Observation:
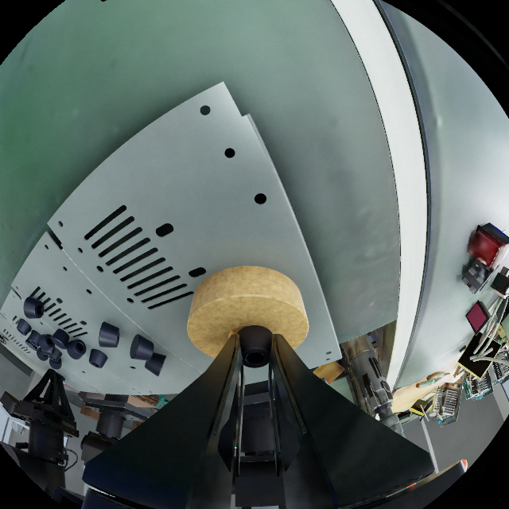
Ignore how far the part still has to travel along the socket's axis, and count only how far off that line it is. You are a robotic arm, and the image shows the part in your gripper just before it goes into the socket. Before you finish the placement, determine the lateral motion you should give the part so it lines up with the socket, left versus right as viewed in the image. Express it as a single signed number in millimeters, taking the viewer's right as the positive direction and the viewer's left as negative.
-2.9 mm
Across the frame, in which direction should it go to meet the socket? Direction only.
left
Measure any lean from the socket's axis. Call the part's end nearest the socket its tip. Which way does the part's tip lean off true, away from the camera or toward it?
Away
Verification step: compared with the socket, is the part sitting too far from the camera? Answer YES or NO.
NO
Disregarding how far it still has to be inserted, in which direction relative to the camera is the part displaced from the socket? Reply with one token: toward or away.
toward
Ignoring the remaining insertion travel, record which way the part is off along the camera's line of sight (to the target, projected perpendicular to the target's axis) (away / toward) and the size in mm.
Toward, 3.0 mm
